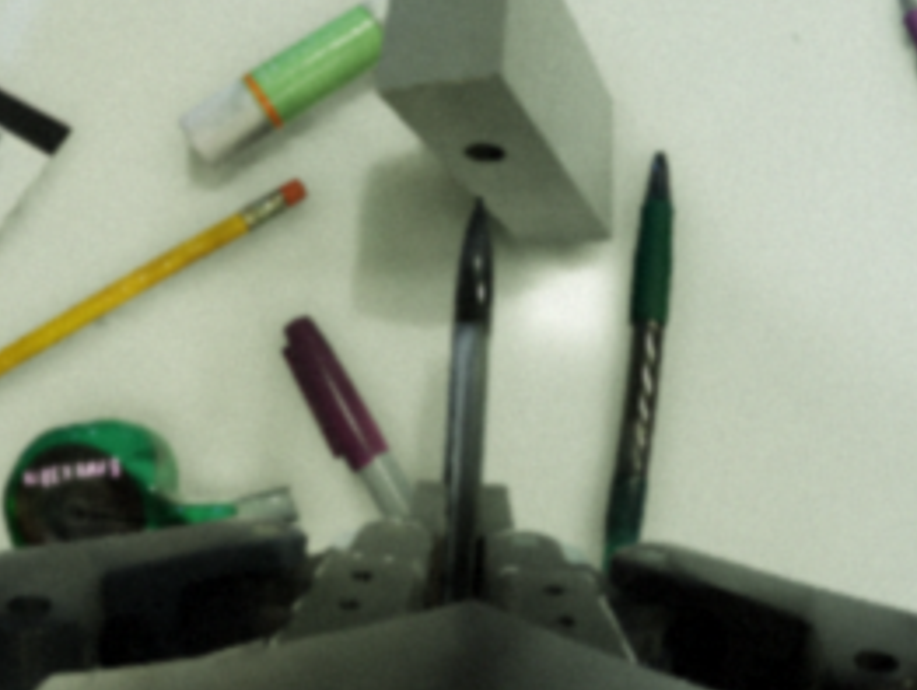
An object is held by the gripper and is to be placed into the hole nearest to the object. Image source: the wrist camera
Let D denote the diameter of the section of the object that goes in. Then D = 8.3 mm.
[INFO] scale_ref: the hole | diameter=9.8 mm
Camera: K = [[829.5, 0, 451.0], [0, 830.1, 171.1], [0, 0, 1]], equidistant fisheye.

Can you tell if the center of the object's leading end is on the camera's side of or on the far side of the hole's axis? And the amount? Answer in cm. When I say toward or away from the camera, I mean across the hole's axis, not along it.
0.19 cm to the camera's side
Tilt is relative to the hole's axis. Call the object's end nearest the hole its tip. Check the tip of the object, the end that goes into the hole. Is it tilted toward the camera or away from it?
Toward the camera
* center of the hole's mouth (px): (484, 153)
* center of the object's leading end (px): (479, 197)
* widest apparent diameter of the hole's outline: 43 px
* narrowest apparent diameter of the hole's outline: 18 px
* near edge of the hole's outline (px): (485, 143)
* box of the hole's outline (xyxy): [463, 143, 505, 162]
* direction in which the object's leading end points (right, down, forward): [0.07, -0.94, 0.33]
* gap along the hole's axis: 1.16 cm
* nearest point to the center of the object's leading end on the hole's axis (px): (481, 200)
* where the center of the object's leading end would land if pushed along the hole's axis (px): (483, 149)
